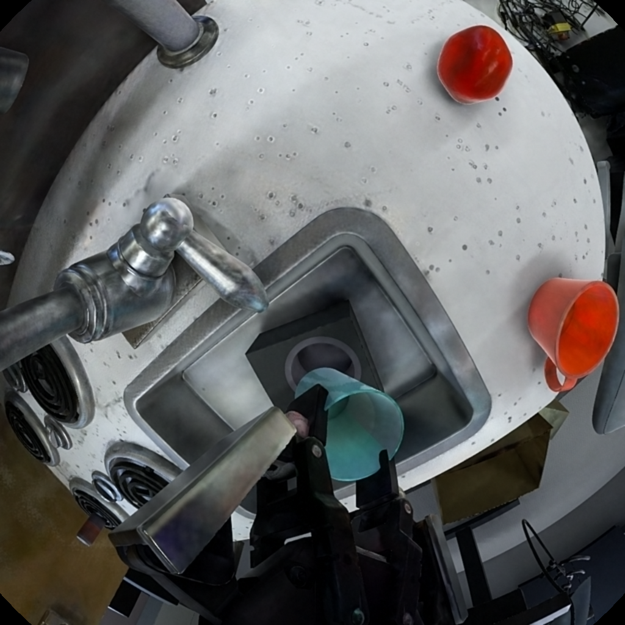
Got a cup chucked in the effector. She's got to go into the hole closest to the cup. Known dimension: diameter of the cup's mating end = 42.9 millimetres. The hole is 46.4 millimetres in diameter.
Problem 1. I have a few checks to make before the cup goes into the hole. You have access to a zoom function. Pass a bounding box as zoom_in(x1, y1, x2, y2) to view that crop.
zoom_in(180, 280, 410, 510)
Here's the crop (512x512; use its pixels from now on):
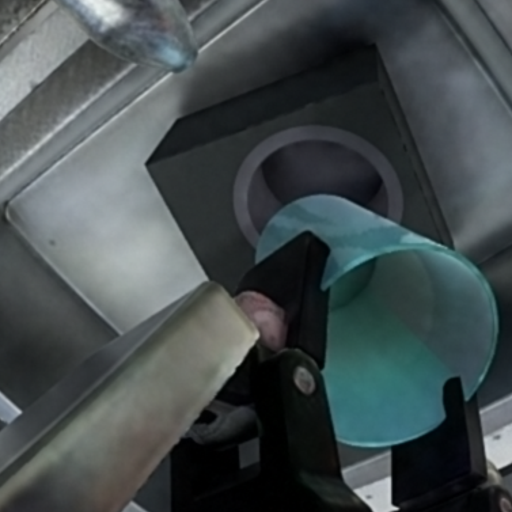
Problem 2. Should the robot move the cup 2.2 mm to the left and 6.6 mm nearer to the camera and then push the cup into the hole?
No. Tilt the cup's back end 18° to the left and 17° further from the camera, pivoting on its leading end. Then make that move, and guide it straight in.
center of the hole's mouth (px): (317, 205)
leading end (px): (317, 255)
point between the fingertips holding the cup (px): (370, 312)
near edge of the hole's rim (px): (325, 140)
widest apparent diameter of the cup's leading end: 127 px
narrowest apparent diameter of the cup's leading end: 116 px
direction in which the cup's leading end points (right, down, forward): [-0.24, -0.04, 0.97]
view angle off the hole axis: 30°
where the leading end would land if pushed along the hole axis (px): (321, 223)
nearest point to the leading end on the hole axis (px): (312, 236)
